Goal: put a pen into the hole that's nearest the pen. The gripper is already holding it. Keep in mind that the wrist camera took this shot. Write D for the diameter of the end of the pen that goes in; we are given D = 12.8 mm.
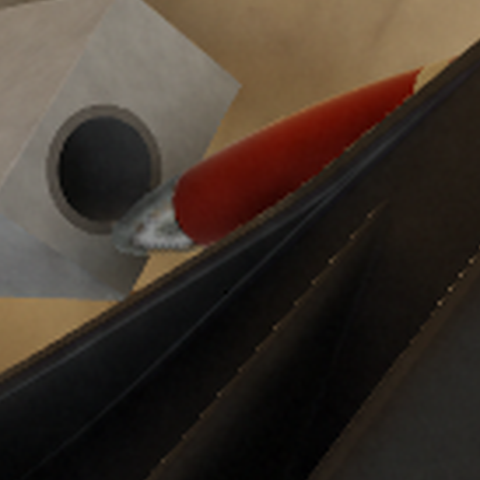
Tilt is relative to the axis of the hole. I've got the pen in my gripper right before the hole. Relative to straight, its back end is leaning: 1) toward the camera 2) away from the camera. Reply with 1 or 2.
2
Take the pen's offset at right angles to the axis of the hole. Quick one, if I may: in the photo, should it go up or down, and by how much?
Up, 8.6 mm
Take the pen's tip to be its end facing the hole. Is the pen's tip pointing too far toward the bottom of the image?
Yes
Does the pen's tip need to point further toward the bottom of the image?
No
